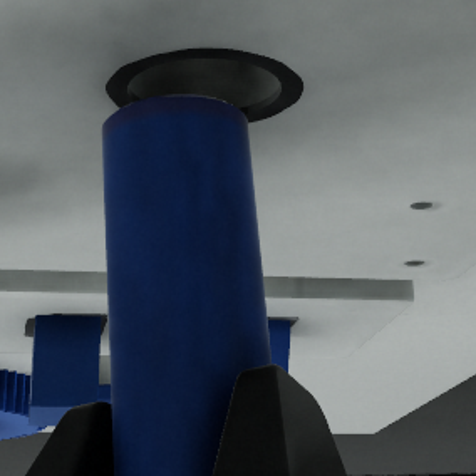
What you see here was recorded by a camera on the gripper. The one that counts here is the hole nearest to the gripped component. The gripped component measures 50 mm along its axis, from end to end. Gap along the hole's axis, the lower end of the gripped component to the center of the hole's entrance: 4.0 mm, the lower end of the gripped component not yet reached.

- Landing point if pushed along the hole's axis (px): [174, 90]
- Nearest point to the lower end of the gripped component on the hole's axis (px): [204, 124]
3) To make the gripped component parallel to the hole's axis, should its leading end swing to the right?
Yes
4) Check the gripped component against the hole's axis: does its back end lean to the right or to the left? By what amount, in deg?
3.3° right
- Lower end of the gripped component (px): [174, 124]
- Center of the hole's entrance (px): [204, 90]
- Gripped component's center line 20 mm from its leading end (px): [185, 303]
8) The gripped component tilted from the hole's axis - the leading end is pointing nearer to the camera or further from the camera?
Further
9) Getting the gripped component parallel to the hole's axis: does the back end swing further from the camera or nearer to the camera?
Further
